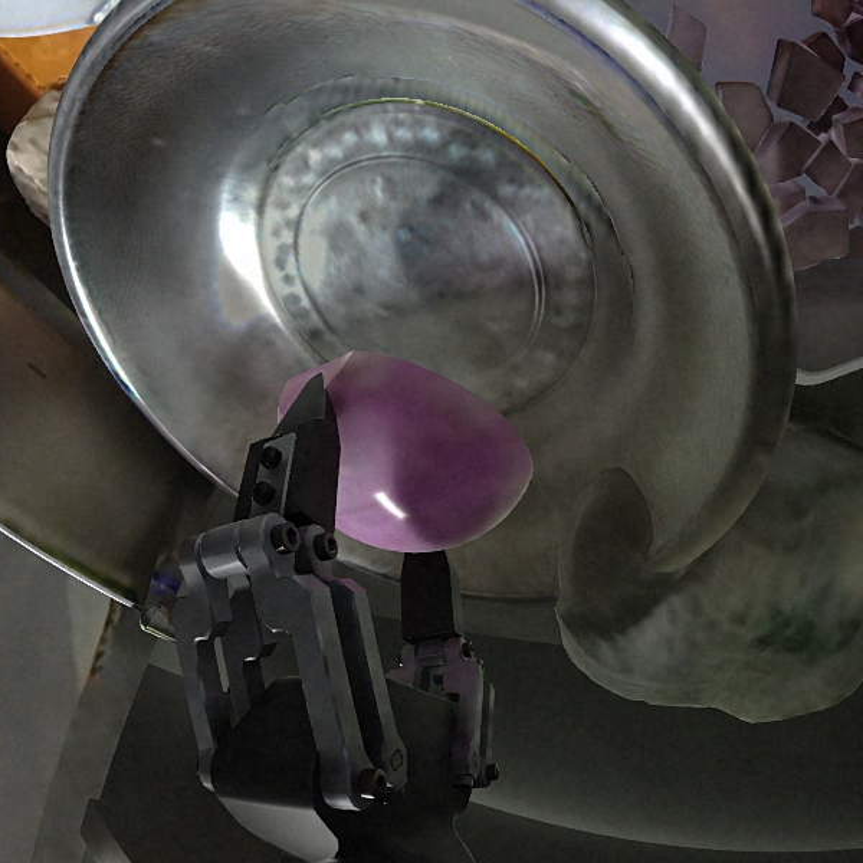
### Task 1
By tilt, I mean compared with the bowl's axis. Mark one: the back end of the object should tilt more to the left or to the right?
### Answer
right
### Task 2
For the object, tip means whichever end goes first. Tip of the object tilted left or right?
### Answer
Right
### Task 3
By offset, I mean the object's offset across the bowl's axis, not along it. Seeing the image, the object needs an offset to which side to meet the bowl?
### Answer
The left
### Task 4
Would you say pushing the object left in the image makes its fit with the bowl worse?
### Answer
No
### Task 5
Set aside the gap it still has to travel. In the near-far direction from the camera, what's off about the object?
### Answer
It's too near the camera.
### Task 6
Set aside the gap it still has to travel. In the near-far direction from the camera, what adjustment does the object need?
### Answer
Move it farther from the camera.
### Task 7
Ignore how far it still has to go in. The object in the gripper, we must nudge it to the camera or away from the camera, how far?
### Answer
Away from the camera, 17.1 mm.
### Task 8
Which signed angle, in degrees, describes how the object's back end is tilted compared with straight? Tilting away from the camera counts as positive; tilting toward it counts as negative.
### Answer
+6°
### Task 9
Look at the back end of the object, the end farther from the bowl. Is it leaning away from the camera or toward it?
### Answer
Away
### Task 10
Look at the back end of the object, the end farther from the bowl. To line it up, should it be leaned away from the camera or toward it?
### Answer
Toward it
